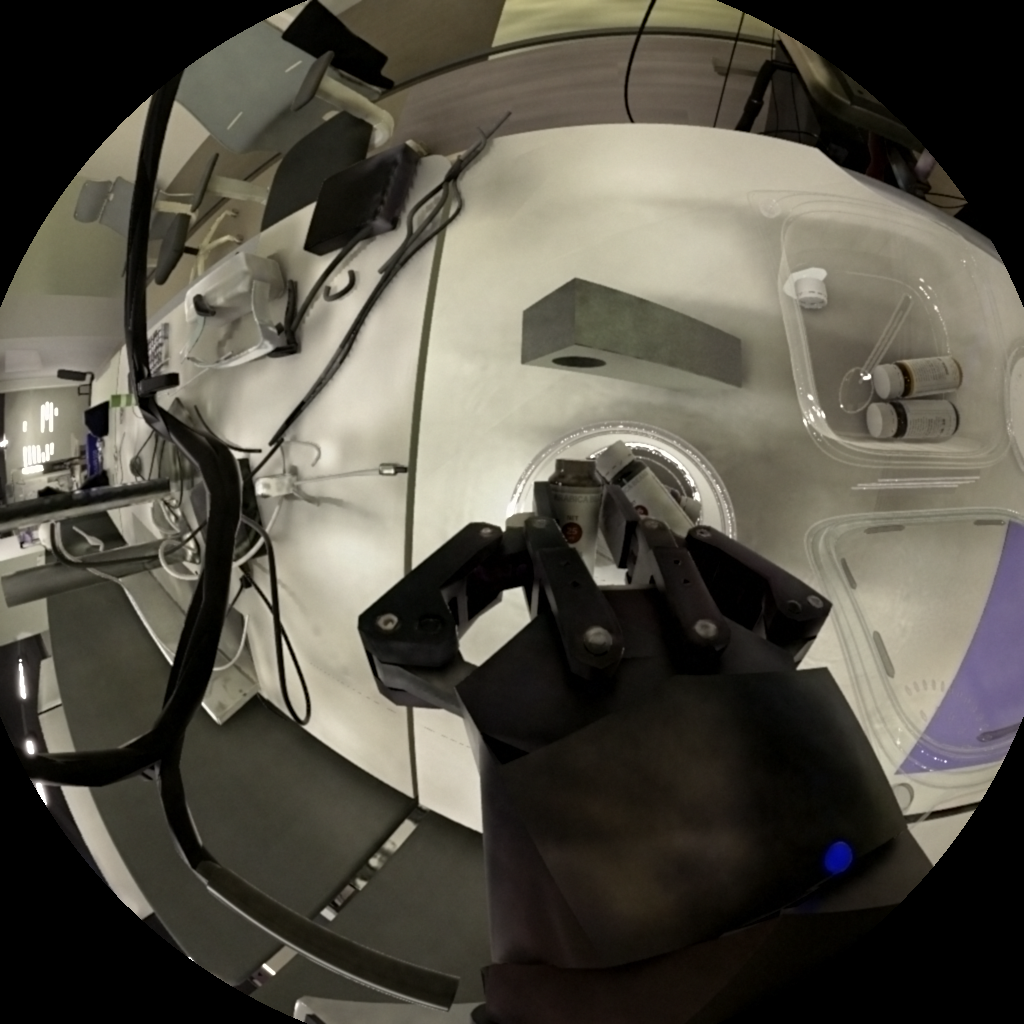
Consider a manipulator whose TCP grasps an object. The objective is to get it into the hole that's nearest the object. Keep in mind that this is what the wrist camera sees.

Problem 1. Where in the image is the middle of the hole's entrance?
(579, 362)

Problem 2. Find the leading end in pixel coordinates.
(575, 459)

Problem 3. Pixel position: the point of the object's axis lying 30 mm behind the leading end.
(571, 526)

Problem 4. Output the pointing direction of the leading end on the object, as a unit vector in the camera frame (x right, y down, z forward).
[0.04, -0.98, -0.19]

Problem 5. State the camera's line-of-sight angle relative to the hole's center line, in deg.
78°

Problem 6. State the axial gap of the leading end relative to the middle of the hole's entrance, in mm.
44.8 mm

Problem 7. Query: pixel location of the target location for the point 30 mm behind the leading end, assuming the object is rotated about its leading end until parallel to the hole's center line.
(571, 525)

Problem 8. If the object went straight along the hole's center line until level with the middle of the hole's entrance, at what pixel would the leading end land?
(579, 359)

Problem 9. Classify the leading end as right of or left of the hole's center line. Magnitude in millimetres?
right, 0.3 mm

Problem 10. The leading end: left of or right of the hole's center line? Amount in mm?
right, 0.3 mm

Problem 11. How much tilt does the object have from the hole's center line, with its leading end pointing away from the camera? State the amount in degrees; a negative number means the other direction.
0

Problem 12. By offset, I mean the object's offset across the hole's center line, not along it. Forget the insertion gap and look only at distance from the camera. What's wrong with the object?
Too close to the camera.

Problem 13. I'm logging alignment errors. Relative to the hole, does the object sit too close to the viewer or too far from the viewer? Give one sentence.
It sits too close to the viewer.
